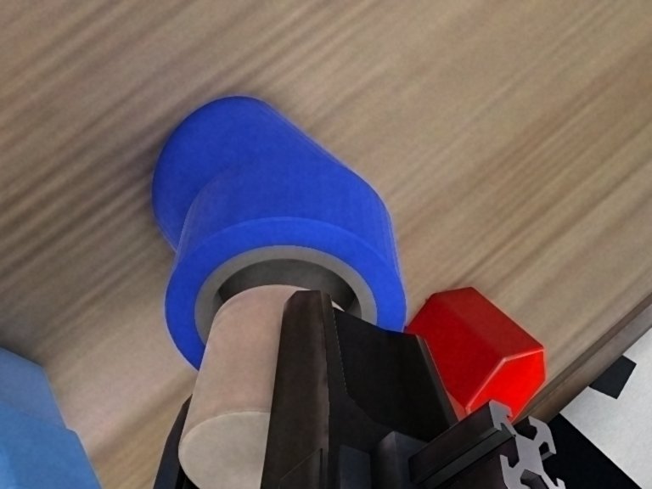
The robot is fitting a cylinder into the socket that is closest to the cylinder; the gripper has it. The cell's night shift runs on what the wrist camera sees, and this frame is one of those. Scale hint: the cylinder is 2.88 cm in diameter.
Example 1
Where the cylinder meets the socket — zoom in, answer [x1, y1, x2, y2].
[110, 180, 390, 460]
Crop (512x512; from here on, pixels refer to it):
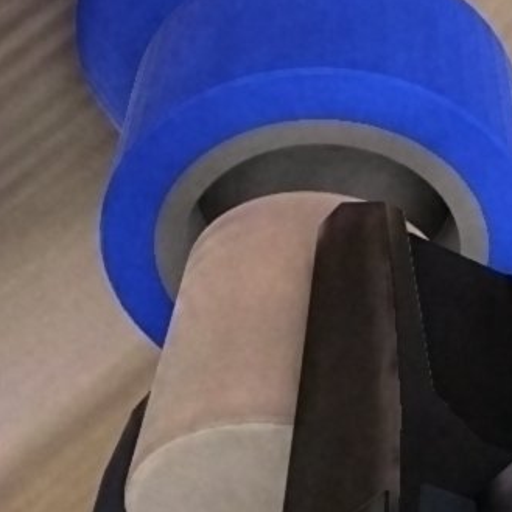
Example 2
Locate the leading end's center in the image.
(320, 287)
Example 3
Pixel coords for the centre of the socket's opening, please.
(322, 254)
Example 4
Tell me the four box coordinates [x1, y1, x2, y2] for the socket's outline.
[182, 143, 460, 353]
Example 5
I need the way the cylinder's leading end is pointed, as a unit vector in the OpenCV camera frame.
[0.07, -0.63, 0.78]
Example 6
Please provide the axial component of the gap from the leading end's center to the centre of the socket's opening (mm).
7.4 mm
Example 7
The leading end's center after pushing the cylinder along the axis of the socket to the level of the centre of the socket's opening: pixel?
(322, 242)
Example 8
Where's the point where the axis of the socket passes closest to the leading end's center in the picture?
(320, 300)
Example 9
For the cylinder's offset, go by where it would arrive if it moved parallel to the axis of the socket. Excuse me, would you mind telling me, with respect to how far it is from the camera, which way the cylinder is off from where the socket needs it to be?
Too near the camera
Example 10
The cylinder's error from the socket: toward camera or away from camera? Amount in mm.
Toward camera, 1.9 mm.
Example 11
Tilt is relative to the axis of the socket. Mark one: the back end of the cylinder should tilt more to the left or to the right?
right
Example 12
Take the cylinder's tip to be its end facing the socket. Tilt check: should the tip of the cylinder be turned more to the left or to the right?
left
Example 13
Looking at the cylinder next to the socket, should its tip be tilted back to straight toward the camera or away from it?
Its tip should be tilted back away from the camera.
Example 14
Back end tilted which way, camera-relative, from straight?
Away from the camera.
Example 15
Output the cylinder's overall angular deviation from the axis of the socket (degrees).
6.4°
